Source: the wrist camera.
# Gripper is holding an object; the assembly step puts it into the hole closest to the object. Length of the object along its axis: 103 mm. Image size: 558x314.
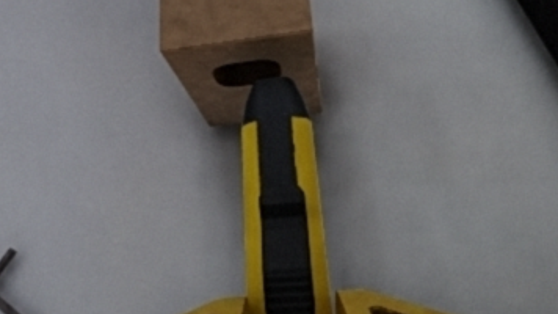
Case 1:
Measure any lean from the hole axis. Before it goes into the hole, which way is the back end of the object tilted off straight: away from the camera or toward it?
The back end is tilted 4° toward the camera.
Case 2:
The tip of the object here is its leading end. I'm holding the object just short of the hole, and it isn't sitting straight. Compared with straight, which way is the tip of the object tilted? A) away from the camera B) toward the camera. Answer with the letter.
A
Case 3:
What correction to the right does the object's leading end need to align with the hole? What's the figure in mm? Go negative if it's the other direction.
-6
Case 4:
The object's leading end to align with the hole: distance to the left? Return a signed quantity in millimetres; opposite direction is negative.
6
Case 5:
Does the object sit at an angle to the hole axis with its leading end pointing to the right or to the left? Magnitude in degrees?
right, 1°
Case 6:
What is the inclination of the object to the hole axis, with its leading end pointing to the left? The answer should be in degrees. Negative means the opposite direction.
-1
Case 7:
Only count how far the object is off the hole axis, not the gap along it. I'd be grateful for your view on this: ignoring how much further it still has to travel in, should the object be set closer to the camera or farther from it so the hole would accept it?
farther
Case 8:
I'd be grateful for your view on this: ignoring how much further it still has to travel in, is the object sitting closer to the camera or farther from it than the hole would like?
closer
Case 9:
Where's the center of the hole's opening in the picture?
(247, 73)
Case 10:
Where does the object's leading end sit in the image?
(274, 85)
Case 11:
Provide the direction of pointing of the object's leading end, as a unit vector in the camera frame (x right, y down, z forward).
[-0.05, -0.90, 0.43]
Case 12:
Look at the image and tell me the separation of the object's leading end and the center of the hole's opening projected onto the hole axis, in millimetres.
7 mm
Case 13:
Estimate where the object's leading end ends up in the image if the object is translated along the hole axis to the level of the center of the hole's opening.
(271, 58)
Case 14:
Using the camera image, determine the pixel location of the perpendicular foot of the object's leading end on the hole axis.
(249, 100)
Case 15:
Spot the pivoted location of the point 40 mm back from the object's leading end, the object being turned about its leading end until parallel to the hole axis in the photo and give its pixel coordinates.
(291, 279)
